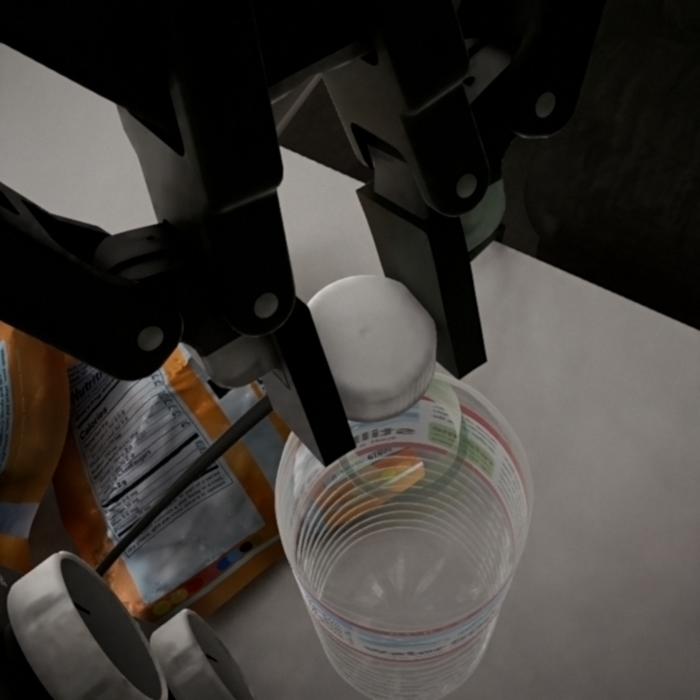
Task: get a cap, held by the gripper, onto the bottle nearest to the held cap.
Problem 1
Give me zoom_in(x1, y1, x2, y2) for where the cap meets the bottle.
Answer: zoom_in(210, 260, 510, 560)
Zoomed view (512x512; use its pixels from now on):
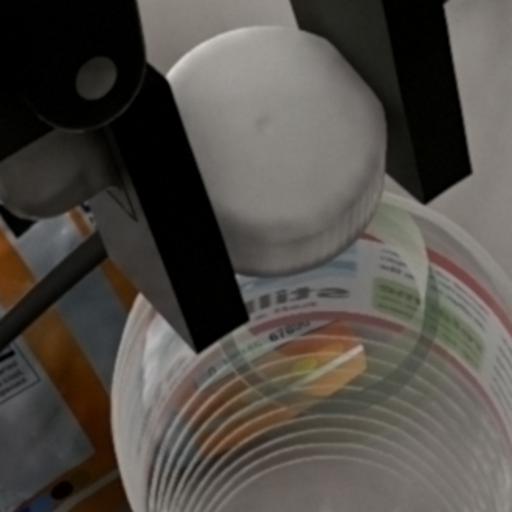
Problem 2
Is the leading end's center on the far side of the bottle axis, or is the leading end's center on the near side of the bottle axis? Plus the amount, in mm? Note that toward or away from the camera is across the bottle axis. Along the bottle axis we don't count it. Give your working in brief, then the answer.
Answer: Leading end at [267, 170], bottle at [325, 301]
Gap along the axis ≈ 17.0 mm
Pushed straight on, it lands at [273, 232]
Its miss has a component of 73.1 px to the far side
Scale that way ≈ 7.43 px/mm
Offset = 73.1 / 7.43 = 9.8 mm
Answer: far side, 9.8 mm
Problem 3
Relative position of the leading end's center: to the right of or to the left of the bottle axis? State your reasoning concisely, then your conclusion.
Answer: Leading end at [267, 170], bottle at [325, 301]
Gap along the axis ≈ 17.0 mm
Pushed straight on, it lands at [273, 232]
Its miss has a component of 47.0 px left
Scale that way ≈ 8.08 px/mm
Offset = 47.0 / 8.08 = 5.8 mm
Answer: left
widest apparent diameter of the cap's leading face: 234 px
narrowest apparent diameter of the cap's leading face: 207 px
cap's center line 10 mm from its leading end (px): [266, 129]
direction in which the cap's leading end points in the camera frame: [0.03, 0.47, 0.88]
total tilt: 2°
